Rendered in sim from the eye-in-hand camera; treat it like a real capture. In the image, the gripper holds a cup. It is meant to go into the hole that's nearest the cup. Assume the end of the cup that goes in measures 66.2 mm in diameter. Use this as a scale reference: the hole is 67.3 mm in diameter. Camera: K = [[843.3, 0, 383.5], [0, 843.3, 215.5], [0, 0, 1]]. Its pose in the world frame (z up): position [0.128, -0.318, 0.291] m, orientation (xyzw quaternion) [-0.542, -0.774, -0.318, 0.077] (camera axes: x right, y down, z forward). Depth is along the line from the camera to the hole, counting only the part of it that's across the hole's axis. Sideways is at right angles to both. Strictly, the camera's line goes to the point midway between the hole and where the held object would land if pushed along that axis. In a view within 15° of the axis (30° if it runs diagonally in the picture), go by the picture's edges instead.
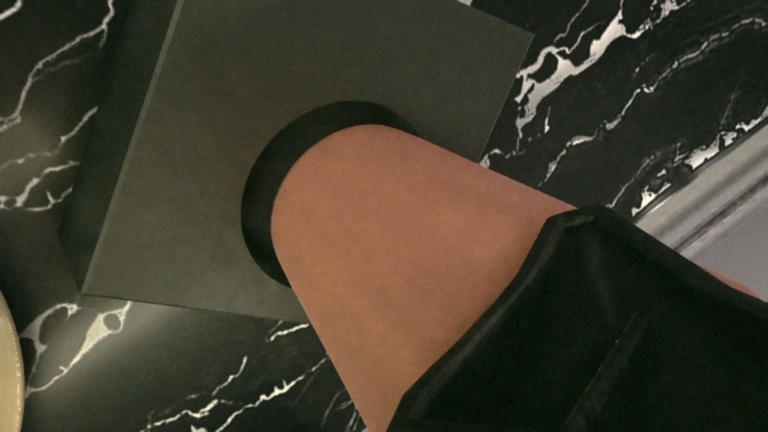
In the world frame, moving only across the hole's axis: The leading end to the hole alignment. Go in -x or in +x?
-x
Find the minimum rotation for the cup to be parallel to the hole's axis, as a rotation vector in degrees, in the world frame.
[0, 0, 0]
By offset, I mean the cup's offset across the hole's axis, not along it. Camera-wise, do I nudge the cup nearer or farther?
nearer
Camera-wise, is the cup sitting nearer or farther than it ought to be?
farther
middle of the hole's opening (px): (340, 200)
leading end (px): (356, 210)
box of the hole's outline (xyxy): [240, 100, 429, 291]
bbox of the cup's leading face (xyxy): [270, 123, 435, 290]
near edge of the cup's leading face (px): (298, 156)
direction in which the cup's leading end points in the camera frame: [-0.46, -0.42, 0.78]
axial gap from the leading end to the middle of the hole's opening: 0.7 mm
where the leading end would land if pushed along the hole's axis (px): (355, 209)
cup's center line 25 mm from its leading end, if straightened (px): (392, 243)
